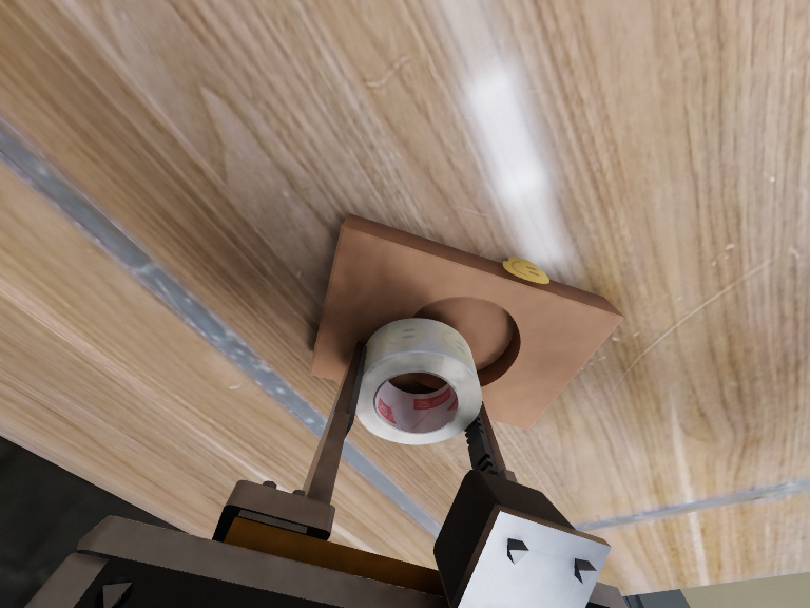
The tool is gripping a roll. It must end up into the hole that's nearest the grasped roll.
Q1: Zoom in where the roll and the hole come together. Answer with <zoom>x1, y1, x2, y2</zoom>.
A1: <zoom>260, 200, 590, 530</zoom>
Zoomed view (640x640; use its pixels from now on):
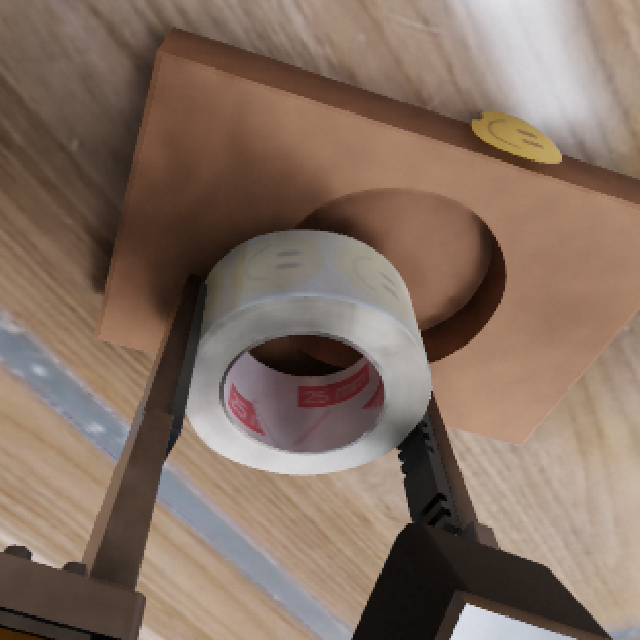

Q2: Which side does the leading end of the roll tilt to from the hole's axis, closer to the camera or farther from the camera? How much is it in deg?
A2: 1° farther

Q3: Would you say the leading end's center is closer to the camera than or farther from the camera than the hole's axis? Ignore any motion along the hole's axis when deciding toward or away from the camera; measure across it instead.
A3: Farther

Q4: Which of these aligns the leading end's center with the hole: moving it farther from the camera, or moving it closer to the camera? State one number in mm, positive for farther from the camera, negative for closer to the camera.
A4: -7.9
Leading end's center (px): (302, 319)
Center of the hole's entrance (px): (383, 289)
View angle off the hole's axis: 40°
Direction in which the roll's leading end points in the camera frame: [0.04, -0.50, 0.86]
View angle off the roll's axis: 41°
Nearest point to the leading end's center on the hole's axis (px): (384, 294)
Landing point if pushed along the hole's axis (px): (302, 314)
